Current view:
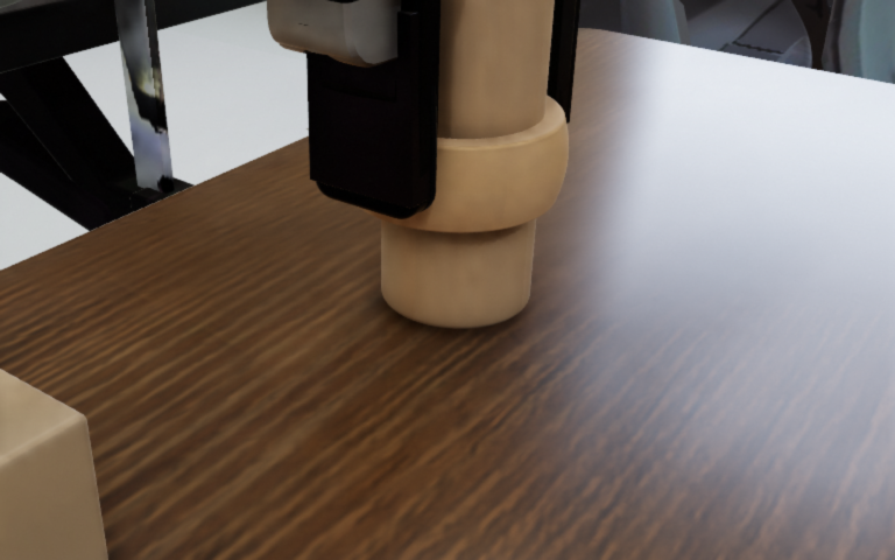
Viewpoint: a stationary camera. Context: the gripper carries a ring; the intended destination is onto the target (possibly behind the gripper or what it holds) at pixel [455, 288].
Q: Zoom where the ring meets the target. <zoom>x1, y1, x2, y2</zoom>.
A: <zoom>280, 20, 630, 370</zoom>
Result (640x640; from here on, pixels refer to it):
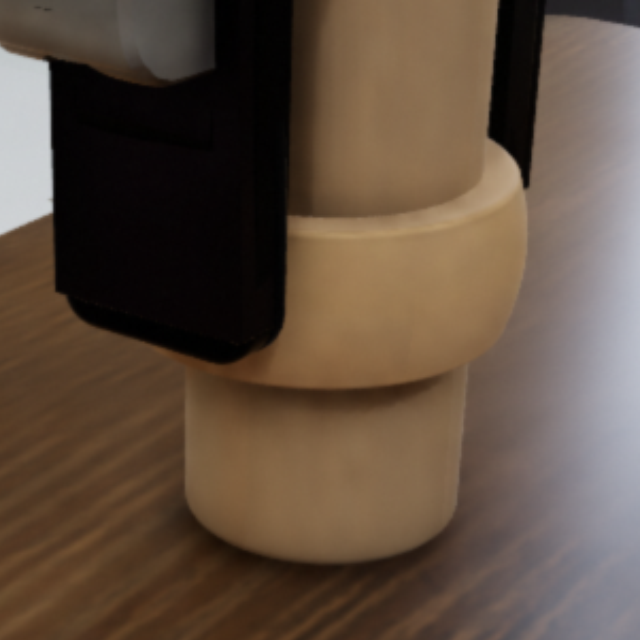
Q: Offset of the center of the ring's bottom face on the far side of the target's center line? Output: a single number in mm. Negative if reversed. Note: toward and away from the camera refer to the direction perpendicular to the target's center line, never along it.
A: 0.0
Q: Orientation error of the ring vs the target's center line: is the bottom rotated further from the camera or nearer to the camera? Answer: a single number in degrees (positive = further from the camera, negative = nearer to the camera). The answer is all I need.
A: 0.5
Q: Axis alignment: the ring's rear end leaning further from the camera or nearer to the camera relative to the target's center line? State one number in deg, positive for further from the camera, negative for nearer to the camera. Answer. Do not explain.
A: -0.5
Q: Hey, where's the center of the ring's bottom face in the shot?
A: [311, 306]
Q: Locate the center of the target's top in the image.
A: [321, 491]
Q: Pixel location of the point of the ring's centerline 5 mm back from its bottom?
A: [313, 260]
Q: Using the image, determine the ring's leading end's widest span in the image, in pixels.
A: 397 px
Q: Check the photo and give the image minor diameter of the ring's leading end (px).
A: 159 px
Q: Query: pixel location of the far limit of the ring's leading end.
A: [315, 233]
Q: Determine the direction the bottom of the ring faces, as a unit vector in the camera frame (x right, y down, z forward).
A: [-0.04, 0.88, 0.48]
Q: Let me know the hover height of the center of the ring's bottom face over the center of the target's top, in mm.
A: 21.5 mm
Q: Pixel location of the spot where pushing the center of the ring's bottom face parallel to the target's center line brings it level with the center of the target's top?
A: [303, 490]
